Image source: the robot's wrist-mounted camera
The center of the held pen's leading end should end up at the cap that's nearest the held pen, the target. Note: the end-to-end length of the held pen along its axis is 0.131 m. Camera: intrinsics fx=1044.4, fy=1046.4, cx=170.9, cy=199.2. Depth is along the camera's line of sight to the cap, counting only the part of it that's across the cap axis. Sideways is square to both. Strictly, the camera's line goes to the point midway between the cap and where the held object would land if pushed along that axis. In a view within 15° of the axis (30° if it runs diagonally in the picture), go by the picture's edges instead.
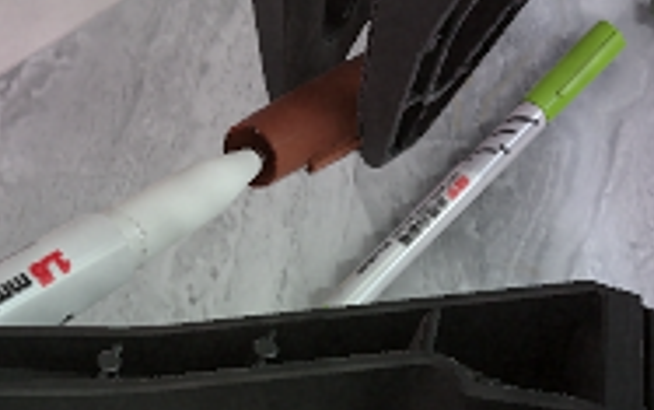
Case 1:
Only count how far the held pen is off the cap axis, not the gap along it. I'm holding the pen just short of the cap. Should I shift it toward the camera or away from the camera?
I should shift it away from the camera.

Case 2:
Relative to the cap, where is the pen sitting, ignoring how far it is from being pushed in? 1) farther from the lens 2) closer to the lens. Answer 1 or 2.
2
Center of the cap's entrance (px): (249, 156)
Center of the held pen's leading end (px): (261, 155)
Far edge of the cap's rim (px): (231, 167)
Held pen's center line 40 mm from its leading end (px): (54, 280)
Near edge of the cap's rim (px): (268, 145)
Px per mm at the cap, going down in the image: 6.5
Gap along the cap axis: 7.4 mm
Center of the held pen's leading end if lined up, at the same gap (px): (218, 174)
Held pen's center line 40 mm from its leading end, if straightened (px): (53, 277)
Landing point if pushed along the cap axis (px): (292, 136)
